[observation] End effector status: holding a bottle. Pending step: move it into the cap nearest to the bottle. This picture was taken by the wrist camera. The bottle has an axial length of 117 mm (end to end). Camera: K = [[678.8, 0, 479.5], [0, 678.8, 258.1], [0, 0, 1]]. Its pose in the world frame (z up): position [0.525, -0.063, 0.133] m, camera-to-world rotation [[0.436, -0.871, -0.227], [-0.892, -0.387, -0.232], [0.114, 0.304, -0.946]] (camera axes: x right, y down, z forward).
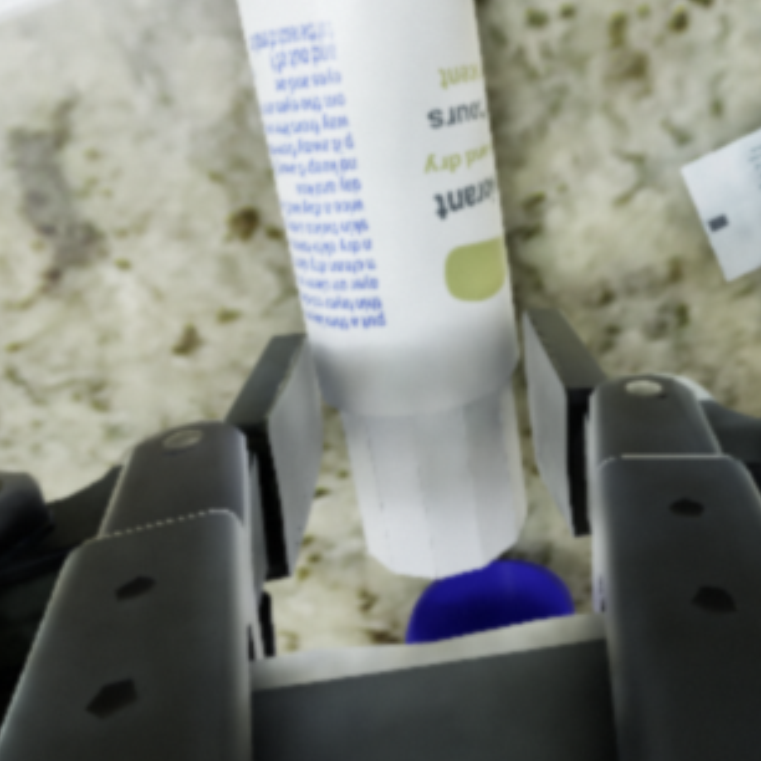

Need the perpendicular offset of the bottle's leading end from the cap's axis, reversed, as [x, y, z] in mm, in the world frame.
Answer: [2.8, -4.2, -0.8]
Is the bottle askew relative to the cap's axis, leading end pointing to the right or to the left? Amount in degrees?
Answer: 1° left
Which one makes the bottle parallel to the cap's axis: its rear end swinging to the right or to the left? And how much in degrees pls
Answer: 1° left
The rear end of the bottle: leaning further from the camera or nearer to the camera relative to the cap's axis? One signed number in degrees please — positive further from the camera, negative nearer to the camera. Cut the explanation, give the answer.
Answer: 1
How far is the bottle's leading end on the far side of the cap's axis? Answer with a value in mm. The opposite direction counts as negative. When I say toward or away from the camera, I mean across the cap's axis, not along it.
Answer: -0.6
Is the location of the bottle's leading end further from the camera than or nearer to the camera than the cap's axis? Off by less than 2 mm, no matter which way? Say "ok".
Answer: ok
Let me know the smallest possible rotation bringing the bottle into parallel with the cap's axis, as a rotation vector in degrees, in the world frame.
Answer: [1, -1, 1]
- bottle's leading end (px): (446, 518)
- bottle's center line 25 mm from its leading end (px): (427, 407)
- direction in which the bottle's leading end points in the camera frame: [0.13, 0.95, 0.28]
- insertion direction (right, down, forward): [0.14, 0.94, 0.31]
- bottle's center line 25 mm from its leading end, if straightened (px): (425, 409)
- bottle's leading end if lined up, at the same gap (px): (470, 511)
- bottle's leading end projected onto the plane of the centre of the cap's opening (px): (467, 629)
